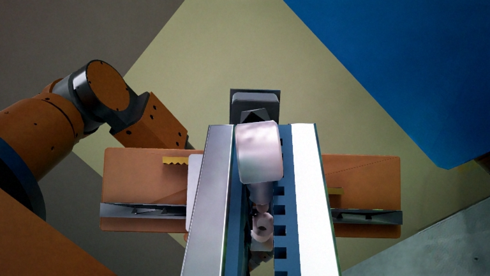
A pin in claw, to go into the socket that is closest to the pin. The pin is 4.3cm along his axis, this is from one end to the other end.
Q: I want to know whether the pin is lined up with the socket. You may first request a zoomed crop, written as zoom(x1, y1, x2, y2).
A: zoom(210, 140, 310, 240)
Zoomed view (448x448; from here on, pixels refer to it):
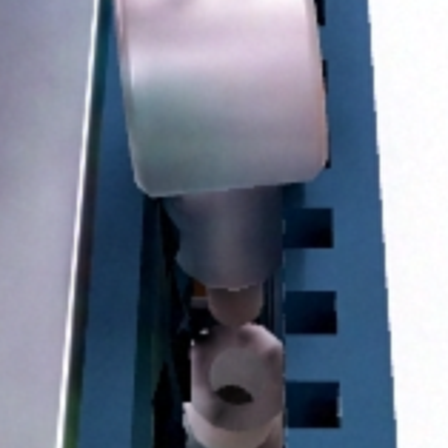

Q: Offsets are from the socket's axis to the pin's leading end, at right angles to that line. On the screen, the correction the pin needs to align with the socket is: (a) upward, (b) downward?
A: (b) downward

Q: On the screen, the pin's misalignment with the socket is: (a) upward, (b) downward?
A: (a) upward

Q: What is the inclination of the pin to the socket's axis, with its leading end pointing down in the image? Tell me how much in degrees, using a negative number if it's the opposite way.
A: 6

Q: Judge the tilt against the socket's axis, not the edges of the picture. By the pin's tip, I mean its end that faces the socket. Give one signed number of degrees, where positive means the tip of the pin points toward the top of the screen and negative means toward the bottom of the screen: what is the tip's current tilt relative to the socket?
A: -6

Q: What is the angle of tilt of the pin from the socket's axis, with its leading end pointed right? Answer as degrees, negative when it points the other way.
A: 5

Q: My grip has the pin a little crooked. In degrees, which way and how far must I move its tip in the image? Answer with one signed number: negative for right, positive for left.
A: 5°

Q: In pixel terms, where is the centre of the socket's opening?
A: (237, 376)

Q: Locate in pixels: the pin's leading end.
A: (235, 301)

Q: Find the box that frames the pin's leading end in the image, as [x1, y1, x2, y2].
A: [207, 274, 263, 328]

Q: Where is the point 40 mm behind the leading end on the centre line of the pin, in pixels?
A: (215, 31)

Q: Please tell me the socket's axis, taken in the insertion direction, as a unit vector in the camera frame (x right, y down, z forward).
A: [-0.03, 0.31, 0.95]

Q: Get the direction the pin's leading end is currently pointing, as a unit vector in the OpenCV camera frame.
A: [0.06, 0.41, 0.91]

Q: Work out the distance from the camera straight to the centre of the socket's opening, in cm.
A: 10.6 cm

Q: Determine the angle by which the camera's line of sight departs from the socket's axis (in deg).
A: 7°

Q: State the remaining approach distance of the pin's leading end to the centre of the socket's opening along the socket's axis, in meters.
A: Unclear from nearly end-on: about 0.000 to 0.006 m. A look from the side would help.

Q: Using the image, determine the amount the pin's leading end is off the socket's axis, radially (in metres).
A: 0.004 m
